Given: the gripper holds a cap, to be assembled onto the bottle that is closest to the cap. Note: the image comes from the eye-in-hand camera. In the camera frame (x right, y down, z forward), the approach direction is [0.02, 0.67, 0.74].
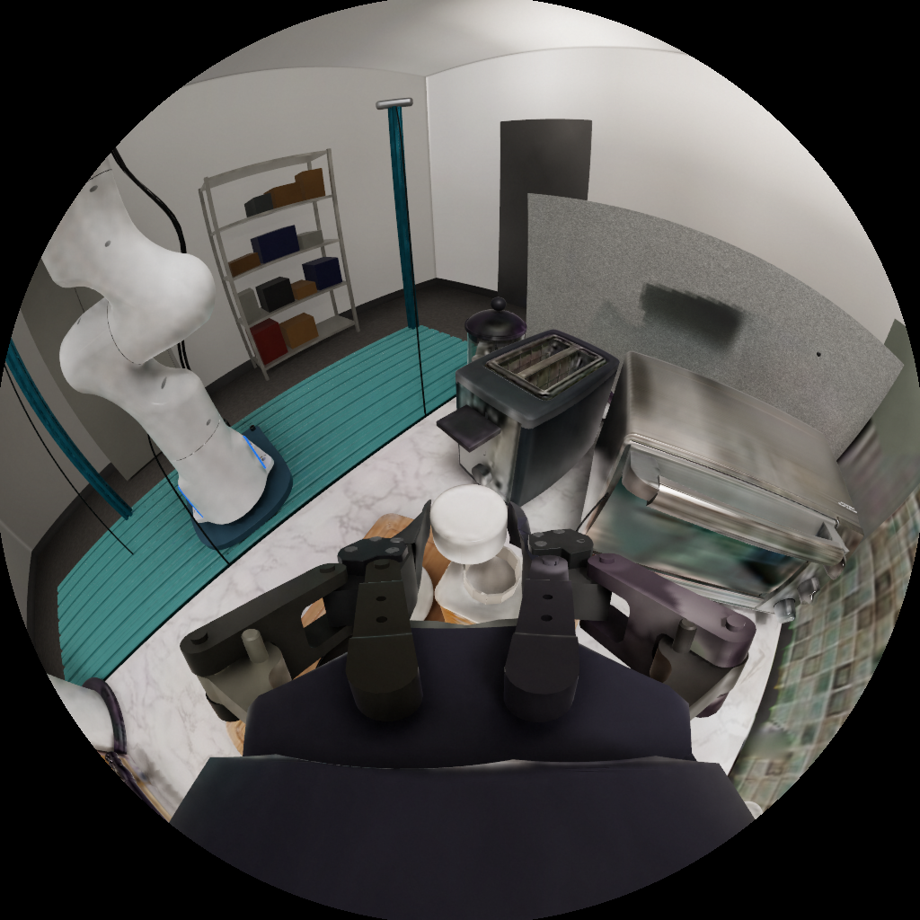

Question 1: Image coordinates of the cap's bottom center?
(469, 534)

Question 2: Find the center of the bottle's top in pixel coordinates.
(492, 568)

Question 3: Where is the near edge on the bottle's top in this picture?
(490, 596)

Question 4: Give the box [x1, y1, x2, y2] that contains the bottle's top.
[463, 543, 521, 596]

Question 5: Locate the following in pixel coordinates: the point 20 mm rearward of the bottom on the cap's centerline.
(469, 512)

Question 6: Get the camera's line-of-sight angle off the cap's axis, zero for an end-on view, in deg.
36°

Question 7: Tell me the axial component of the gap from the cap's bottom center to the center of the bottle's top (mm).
23 mm

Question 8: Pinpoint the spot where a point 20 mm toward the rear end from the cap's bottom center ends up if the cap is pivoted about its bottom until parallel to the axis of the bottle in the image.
(469, 515)

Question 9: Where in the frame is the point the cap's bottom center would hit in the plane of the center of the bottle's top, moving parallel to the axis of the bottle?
(469, 551)

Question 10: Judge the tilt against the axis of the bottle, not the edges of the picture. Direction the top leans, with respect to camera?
Away from the camera.

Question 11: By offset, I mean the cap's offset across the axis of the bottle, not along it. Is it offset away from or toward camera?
Away

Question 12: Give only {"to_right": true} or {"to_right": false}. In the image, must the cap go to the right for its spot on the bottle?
{"to_right": true}

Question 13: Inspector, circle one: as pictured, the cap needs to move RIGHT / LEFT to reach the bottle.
Right

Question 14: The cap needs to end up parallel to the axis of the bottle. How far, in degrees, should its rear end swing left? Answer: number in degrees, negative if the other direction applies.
-2

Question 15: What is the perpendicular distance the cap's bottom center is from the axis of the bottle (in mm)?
19 mm
